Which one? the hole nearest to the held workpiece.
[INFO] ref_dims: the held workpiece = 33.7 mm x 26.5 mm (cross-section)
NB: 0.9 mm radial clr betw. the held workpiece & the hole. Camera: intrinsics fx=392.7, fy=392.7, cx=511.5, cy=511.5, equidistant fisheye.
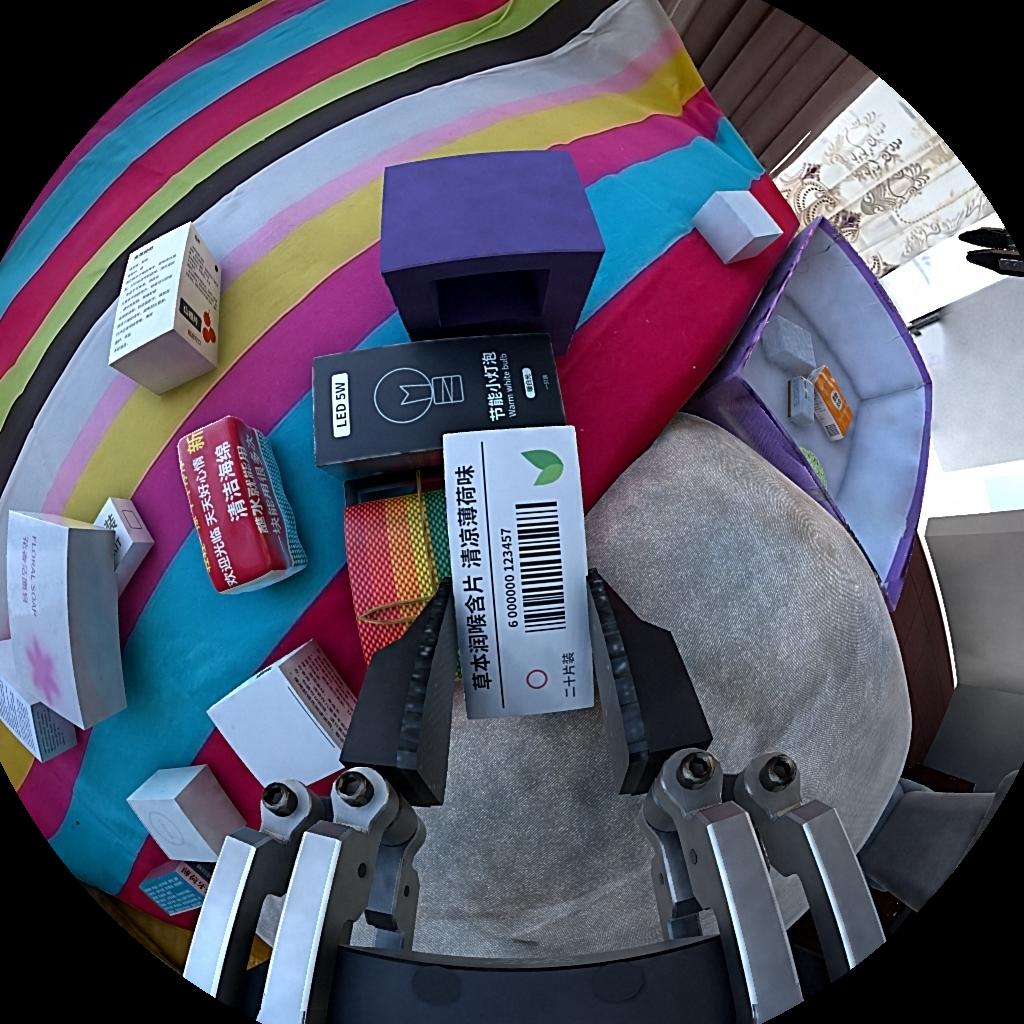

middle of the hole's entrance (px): (490, 299)
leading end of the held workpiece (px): (507, 440)
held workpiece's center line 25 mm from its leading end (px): (514, 529)
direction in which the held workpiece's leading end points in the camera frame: [-0.08, -0.99, 0.06]
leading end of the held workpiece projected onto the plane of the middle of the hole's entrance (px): (488, 300)

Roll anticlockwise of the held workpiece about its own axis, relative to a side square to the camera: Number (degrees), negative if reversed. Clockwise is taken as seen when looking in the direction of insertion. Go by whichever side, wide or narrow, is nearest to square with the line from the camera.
-3

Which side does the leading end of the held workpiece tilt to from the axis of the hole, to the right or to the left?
right

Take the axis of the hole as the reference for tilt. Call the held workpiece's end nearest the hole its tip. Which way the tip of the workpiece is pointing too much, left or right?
It points too much to the right.

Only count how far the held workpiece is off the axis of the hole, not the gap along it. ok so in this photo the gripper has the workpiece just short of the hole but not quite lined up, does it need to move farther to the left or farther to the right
farther to the right

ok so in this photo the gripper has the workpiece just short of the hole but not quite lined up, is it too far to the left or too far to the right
too far to the left

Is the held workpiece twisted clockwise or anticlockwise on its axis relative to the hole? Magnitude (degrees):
1° clockwise

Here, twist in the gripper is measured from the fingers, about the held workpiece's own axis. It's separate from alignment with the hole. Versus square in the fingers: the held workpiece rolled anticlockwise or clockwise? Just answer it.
clockwise

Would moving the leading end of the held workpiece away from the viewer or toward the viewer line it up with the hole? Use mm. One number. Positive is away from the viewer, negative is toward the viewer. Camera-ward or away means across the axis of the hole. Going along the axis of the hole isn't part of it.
-1
